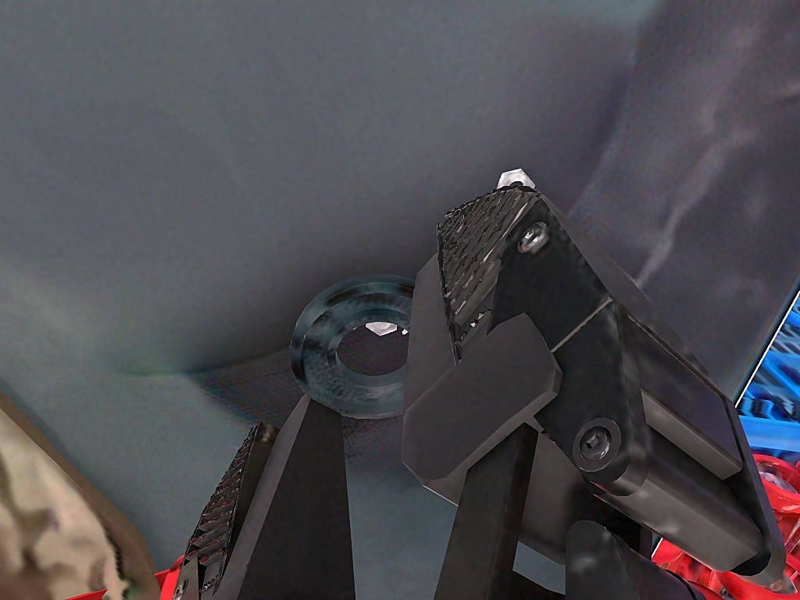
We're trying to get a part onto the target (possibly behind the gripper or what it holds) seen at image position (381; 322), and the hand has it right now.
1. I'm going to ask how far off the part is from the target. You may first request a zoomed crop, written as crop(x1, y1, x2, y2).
crop(210, 220, 500, 510)
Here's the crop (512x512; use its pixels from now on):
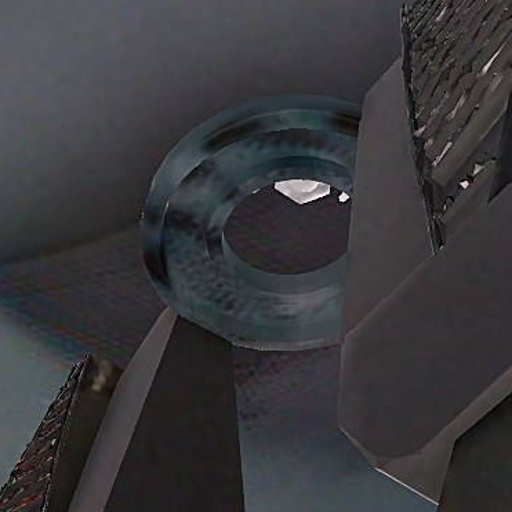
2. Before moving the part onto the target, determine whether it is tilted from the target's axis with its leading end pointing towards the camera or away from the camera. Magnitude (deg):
towards, 6 degrees
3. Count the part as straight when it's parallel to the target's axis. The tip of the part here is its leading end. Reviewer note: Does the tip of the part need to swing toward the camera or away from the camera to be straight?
The tip needs to swing 6° away from the camera.
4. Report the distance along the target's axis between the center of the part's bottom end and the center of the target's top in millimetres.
4.7 mm
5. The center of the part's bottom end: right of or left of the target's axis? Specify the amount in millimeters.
left, 1.1 mm
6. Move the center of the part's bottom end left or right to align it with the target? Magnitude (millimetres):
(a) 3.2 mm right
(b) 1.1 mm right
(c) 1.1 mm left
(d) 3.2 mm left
b
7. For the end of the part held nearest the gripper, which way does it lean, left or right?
right
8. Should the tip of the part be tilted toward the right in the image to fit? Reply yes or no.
yes
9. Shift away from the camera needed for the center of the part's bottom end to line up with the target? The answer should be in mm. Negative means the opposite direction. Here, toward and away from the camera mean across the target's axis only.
-5.0
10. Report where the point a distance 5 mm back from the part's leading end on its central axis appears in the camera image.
[295, 239]
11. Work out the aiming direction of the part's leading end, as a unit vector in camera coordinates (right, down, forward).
[-0.11, -0.54, 0.84]
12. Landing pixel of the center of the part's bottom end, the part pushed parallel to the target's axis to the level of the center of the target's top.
[294, 205]
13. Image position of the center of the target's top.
[303, 179]
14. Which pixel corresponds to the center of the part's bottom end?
[292, 220]
